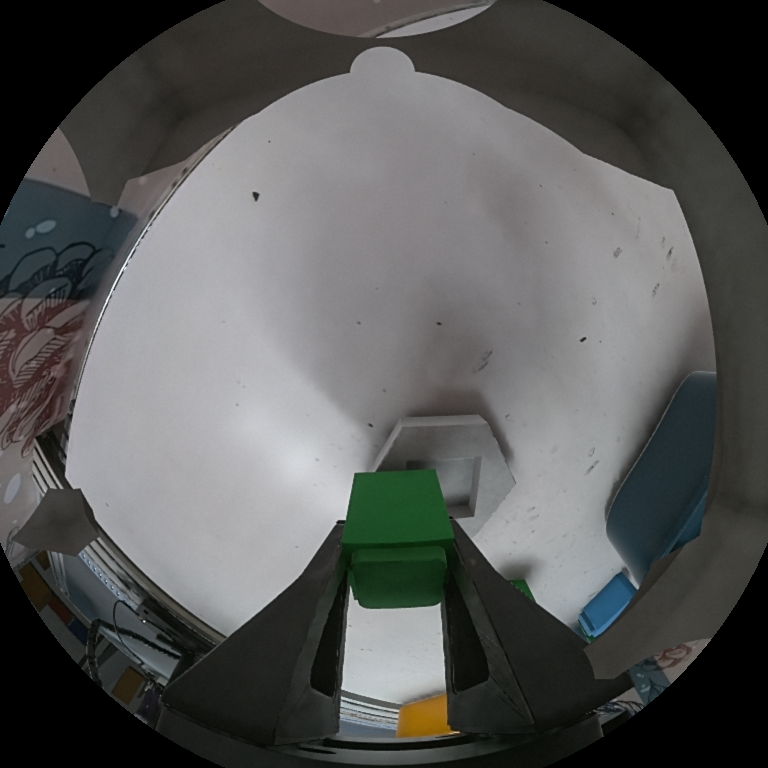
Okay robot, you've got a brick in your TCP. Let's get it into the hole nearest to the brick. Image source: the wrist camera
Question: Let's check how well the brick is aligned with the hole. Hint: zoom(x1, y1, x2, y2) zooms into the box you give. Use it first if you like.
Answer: zoom(230, 360, 520, 650)
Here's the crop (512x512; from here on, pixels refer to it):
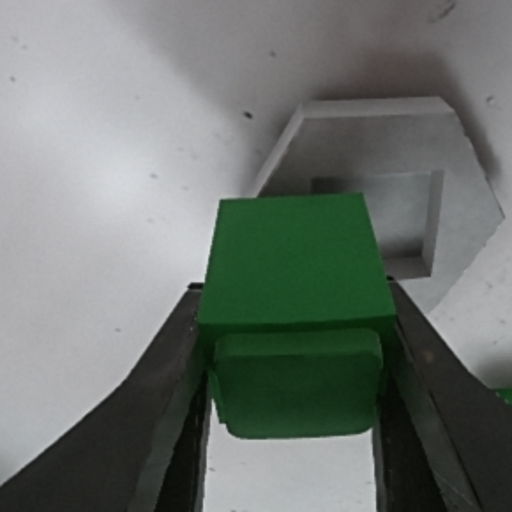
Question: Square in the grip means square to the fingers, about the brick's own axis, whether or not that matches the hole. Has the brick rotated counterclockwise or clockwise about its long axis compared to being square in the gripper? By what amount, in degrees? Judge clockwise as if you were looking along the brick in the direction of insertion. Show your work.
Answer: Across its leading end, its midline runs from [226, 253] to [361, 247]
Square in the fingers, that would run from [226, 251] to [360, 249]
So it's rolled about 2° counterclockwise
So: 2° counterclockwise
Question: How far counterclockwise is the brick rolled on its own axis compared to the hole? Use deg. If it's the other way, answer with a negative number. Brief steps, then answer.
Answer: Across its leading end, its midline runs from [226, 253] to [361, 247]
Matched to the hole, that would run from [226, 252] to [360, 249]
So it's rolled about 1° counterclockwise
So: 1
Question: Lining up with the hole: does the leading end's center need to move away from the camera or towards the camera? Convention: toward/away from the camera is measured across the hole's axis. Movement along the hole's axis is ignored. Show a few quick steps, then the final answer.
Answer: Leading end at [293, 251], hole at [376, 232]
Gap along the axis ≈ 9.1 mm
Pushed straight in, it lands at [292, 231]
Its miss has a component of 17.0 px towards the camera
Scale that way ≈ 3.26 px/mm
Offset = 17.0 / 3.26 = 5.2 mm
So: Away
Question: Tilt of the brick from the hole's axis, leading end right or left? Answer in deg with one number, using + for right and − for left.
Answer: 1
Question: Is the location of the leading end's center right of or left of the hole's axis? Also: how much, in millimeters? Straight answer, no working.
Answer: 20.6 mm left
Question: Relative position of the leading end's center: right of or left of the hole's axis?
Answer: Left
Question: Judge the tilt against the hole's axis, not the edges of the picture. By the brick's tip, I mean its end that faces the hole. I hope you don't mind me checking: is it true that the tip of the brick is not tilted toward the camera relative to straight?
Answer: No
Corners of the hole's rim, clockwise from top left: [311, 177], [444, 169], [431, 277], [310, 286]
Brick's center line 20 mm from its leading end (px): [296, 311]
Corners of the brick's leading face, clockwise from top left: [219, 198], [363, 191], [358, 295], [232, 300]
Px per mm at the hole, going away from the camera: 3.2
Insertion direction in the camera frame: [0.01, -0.19, 0.98]
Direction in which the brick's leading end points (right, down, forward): [0.01, -0.26, 0.97]
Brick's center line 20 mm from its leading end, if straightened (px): [296, 306]
